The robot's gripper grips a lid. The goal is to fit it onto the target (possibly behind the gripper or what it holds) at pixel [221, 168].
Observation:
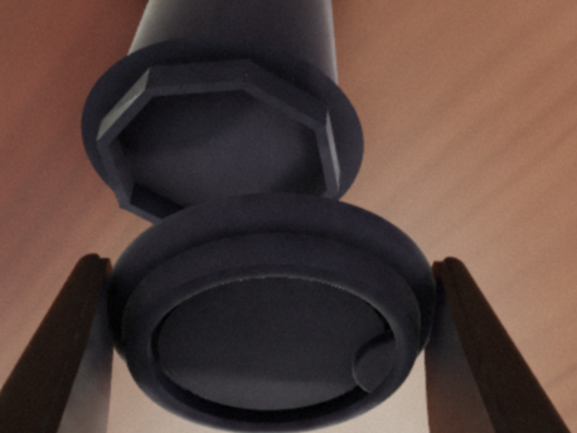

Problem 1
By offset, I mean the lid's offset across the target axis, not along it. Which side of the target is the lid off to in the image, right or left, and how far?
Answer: Right, 7.8 mm
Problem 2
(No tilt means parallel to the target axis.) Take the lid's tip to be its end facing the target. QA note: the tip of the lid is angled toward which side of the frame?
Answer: Left
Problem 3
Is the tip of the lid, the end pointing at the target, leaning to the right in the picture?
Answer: No
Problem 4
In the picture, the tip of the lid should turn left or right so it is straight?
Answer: right
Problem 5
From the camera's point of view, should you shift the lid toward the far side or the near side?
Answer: The far side
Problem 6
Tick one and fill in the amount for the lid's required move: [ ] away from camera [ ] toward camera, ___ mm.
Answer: Away from camera, 3.5 mm
